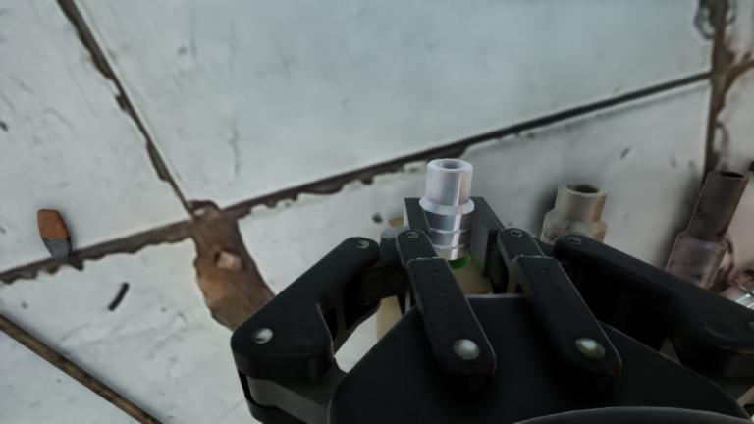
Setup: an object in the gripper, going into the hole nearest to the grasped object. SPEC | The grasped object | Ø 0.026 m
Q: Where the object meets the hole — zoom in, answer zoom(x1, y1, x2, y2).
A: zoom(350, 110, 530, 290)
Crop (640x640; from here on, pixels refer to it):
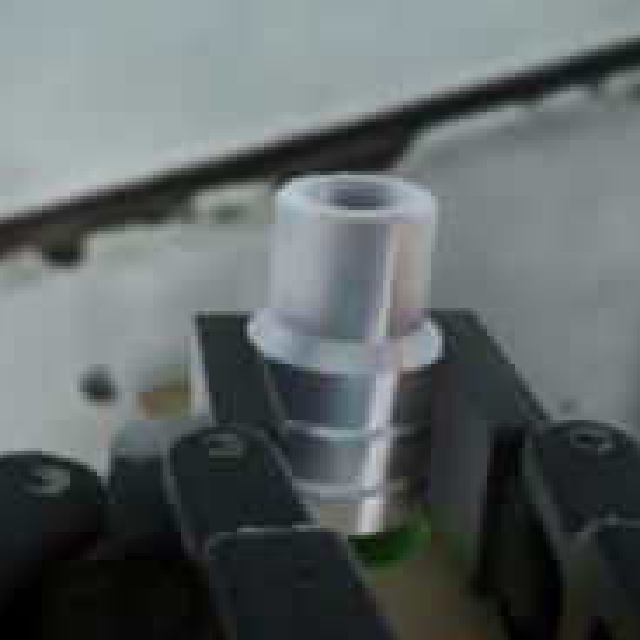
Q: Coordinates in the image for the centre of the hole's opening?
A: (327, 515)
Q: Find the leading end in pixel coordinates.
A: (331, 489)
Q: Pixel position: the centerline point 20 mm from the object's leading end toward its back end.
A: (342, 357)
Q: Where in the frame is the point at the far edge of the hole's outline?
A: (330, 469)
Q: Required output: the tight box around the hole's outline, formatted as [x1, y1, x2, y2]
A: [229, 468, 427, 570]
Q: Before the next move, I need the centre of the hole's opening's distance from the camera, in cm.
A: 17.2 cm
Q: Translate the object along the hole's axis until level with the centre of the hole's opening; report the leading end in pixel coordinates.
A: (330, 505)
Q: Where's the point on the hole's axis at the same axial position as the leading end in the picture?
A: (328, 499)
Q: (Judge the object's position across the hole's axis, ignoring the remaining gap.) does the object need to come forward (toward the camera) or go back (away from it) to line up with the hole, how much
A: forward, 2.8 mm
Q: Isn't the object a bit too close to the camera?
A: No
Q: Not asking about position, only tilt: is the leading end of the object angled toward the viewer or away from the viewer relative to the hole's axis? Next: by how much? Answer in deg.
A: 0°
